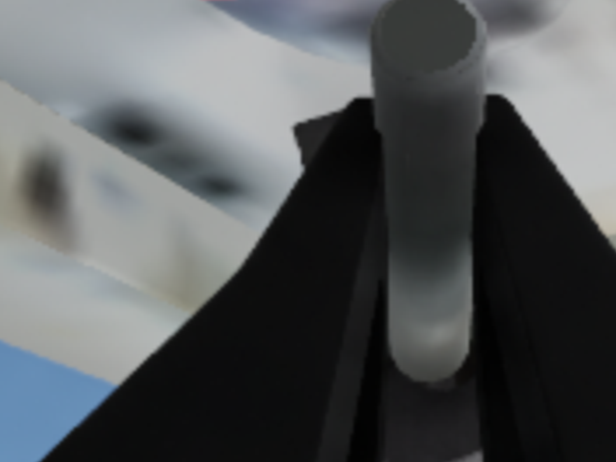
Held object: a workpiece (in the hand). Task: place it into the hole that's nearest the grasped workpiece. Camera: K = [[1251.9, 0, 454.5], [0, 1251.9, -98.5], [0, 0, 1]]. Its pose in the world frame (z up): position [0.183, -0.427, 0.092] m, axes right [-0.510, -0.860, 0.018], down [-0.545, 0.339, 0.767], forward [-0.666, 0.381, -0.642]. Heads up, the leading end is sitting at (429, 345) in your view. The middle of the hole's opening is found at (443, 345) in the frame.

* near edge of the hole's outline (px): (453, 389)
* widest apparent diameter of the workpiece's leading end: 79 px
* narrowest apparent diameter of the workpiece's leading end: 77 px
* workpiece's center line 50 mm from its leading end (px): (428, 130)
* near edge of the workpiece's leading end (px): (438, 384)
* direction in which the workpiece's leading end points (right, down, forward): [-0.01, 0.64, 0.77]
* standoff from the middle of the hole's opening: 0.6 mm
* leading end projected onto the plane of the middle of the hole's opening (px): (429, 346)
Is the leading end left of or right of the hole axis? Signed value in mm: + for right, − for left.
-1.5
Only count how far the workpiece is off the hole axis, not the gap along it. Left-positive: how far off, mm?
1.5 mm
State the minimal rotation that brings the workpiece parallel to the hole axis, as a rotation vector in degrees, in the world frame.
[0, 0, 5]
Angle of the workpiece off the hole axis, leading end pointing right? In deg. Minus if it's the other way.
-5
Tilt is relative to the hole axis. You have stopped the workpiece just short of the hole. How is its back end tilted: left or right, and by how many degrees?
Right, 5°
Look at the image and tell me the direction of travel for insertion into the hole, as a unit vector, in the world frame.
[-0.90, 0.44, 0.00]
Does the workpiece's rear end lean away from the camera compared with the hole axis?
no
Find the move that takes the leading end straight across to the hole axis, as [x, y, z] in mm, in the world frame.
[-0.7, -1.4, -0.1]
